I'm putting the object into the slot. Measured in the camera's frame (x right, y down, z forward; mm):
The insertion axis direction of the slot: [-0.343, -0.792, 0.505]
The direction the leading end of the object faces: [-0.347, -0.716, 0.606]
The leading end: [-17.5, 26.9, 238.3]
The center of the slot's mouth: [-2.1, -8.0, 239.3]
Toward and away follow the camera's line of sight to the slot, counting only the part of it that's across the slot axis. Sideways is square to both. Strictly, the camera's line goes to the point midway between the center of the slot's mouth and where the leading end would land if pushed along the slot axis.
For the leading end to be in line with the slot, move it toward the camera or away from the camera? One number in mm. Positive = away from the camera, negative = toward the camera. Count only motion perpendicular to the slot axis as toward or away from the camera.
-14

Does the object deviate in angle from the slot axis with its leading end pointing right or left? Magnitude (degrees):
Left, 1.5°

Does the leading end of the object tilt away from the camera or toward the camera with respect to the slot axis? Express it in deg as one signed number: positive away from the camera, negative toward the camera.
7.1

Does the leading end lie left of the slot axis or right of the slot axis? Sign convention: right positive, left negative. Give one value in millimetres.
-27
